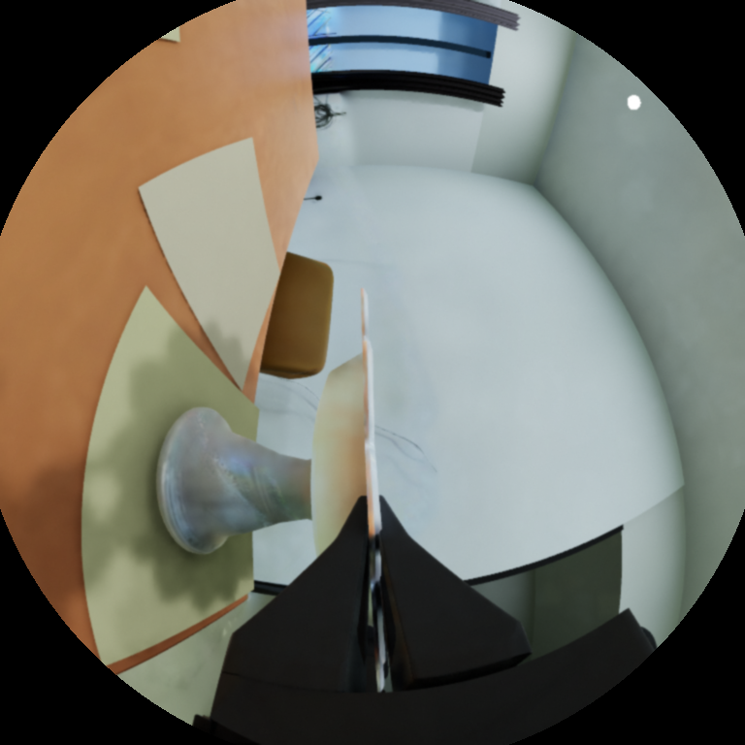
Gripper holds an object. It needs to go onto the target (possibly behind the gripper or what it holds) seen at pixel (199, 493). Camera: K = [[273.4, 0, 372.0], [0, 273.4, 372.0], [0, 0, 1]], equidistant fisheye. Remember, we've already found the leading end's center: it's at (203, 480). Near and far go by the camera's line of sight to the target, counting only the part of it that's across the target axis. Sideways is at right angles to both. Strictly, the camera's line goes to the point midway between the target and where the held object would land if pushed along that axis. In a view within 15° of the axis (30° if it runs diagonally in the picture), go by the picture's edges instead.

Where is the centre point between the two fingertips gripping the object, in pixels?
(371, 506)
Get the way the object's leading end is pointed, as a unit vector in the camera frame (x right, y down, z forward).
[-1.00, 0.03, -0.04]
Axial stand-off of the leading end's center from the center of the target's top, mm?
12 mm
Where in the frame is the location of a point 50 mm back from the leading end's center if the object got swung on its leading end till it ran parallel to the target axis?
(248, 486)
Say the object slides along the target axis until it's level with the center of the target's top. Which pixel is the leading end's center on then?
(194, 479)
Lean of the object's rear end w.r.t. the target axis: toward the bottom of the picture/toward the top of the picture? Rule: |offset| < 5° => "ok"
ok
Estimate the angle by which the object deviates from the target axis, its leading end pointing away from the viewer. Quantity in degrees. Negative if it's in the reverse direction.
-1
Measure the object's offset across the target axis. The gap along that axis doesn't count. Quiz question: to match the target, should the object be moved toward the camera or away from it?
Away from it
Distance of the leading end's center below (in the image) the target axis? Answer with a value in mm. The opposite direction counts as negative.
-13
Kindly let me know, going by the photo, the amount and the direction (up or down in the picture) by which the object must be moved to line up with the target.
Down, 13 mm
